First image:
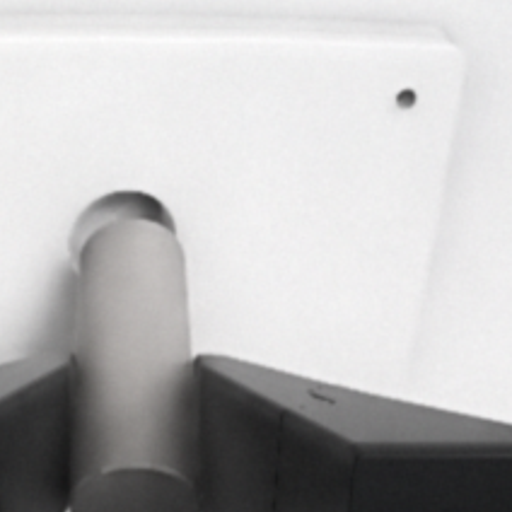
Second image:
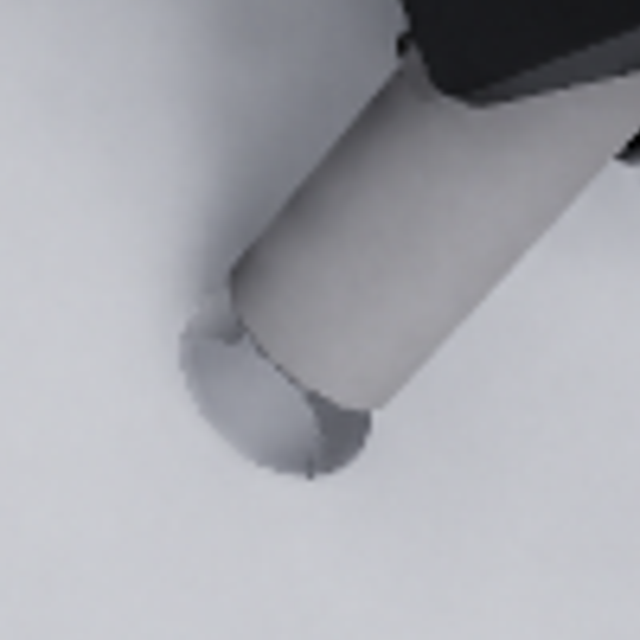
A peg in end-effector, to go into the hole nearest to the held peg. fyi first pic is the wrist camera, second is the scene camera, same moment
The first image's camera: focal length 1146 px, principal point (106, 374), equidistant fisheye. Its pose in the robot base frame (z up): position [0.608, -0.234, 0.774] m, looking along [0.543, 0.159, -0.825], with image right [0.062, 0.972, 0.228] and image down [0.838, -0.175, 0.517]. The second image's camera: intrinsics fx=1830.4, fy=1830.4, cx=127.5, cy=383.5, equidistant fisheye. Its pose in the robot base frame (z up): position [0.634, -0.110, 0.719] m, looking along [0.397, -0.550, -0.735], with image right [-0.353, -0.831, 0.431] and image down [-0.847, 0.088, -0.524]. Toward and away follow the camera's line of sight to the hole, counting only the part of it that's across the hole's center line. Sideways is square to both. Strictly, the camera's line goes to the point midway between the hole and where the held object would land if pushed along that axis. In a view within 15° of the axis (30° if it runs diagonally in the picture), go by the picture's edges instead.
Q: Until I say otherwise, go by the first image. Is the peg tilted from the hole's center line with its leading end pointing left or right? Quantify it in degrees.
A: Right, 17°

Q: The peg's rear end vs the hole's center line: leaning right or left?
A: Left

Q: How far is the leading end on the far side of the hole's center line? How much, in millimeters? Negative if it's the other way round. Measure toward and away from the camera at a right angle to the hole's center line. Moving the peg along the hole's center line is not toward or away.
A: 0.6

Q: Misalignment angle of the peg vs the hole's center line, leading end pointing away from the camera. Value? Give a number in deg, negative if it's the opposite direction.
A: -4

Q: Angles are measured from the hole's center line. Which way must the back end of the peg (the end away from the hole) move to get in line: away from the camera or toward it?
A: Toward it
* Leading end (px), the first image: (132, 260)
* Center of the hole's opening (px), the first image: (122, 242)
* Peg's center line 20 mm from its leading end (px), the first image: (133, 348)
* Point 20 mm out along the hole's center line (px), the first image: (156, 301)
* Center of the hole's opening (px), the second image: (278, 380)
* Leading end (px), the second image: (308, 337)
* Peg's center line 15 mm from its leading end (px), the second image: (429, 199)
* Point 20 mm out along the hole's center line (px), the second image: (414, 233)
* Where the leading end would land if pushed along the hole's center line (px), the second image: (274, 373)
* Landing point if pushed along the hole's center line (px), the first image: (123, 245)
